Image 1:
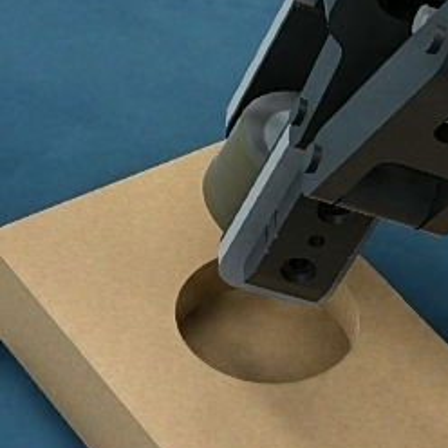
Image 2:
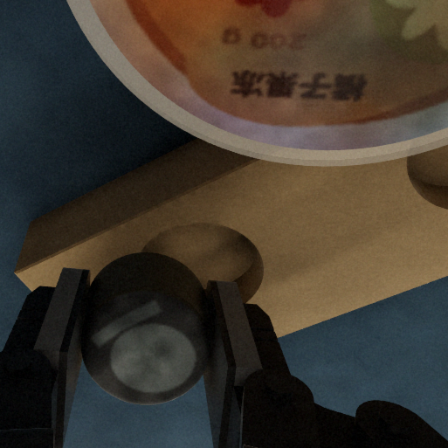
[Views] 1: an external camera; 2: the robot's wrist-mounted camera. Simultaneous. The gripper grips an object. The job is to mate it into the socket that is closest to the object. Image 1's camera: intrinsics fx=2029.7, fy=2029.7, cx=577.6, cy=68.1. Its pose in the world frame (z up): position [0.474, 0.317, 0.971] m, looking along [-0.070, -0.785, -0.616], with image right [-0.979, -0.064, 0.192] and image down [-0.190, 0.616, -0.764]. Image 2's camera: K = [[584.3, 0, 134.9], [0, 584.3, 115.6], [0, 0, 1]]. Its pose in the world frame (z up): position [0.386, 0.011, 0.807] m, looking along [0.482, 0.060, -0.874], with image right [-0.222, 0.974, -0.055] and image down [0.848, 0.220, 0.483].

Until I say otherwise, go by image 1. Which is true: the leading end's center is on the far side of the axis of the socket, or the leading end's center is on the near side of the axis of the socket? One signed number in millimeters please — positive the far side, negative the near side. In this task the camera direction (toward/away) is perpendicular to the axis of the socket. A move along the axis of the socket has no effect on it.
14
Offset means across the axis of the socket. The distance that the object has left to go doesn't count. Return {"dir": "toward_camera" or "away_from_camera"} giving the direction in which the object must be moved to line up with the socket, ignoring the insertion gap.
{"dir": "toward_camera"}
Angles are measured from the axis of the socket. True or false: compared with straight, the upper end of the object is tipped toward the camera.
False
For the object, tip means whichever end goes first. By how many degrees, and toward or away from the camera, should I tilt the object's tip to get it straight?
1.6 degrees, away from the camera.
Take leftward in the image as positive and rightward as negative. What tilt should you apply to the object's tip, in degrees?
-16.9°
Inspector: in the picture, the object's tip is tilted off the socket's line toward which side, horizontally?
Left
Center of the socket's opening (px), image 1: [268, 314]
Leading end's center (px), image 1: [278, 208]
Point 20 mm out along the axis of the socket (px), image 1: [278, 239]
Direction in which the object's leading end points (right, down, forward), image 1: [-0.47, 0.71, 0.53]
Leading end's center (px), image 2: [146, 308]
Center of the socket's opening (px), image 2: [199, 272]
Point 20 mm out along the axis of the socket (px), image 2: [202, 331]
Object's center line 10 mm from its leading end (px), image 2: [145, 330]
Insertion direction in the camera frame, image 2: [0.06, -0.48, 0.87]
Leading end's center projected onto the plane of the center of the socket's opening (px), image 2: [148, 267]
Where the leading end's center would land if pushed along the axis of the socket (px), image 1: [270, 262]
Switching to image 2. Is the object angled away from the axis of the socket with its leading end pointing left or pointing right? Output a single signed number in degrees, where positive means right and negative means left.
-1.4
